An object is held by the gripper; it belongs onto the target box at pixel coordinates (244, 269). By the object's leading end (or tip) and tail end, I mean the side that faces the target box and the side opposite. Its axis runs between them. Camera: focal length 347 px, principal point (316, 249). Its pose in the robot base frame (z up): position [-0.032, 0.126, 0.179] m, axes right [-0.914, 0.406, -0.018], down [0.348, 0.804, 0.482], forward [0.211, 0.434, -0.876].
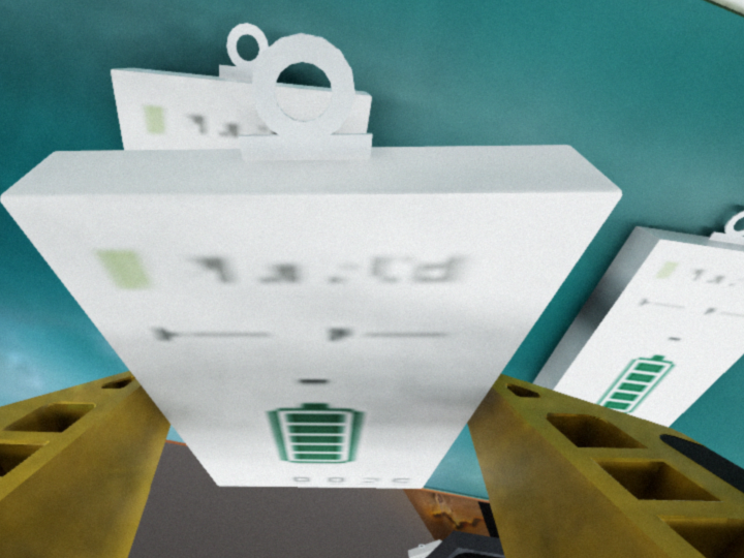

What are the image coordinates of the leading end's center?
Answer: (316, 367)

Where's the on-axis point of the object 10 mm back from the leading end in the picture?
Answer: (315, 404)

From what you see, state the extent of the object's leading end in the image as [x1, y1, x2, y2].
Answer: [52, 142, 571, 450]

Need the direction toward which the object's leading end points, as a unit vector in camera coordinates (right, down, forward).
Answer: [0.02, -0.68, 0.74]

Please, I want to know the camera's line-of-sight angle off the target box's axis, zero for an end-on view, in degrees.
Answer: 34.5 degrees

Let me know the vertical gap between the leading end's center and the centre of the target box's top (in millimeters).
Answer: 45 mm

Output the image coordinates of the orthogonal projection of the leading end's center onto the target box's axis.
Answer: (211, 356)

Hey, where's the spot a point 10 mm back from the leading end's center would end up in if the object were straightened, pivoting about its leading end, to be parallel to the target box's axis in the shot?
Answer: (315, 398)

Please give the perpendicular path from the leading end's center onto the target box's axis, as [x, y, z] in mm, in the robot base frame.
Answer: [24.8, -15.1, 0.0]

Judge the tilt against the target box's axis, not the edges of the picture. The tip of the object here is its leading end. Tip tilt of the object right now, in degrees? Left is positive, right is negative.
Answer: +2.9°

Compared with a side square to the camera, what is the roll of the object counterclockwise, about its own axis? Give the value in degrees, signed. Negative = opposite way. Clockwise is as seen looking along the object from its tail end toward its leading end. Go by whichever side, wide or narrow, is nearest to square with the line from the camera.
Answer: 1.7

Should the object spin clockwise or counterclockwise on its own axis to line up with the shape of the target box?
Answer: clockwise

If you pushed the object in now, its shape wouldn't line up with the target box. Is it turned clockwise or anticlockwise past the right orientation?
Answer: It's turned anticlockwise past it.

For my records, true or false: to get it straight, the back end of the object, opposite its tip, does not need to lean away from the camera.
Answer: True

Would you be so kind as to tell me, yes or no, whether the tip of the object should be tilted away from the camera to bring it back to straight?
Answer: Yes

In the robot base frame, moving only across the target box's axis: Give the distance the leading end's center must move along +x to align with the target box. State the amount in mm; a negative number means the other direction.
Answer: 25

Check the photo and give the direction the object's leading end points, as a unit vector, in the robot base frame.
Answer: [-0.09, -0.22, -0.97]

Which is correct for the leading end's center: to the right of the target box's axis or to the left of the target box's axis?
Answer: right

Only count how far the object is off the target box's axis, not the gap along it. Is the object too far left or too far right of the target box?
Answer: right
